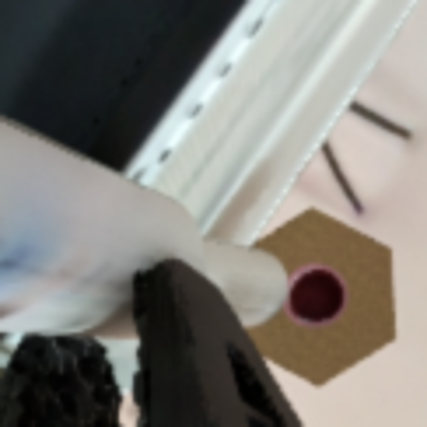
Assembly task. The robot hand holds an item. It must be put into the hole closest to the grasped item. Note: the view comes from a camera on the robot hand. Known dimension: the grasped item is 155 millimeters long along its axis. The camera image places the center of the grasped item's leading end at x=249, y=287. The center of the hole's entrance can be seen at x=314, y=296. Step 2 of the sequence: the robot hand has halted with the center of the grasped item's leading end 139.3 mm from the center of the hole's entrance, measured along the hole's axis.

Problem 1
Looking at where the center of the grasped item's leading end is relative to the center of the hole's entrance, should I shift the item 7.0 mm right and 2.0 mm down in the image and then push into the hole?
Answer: Not yet. Tilt the item's back end 14° right and 5° down in the image, pivoting on its leading end. Then make that move, and guide it straight in.
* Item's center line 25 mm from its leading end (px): x=200, y=275
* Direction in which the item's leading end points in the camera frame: [0.36, 0.17, 0.92]
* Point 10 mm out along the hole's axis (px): x=313, y=296
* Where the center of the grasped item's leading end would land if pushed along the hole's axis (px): x=294, y=290
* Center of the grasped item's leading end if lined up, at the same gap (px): x=283, y=297
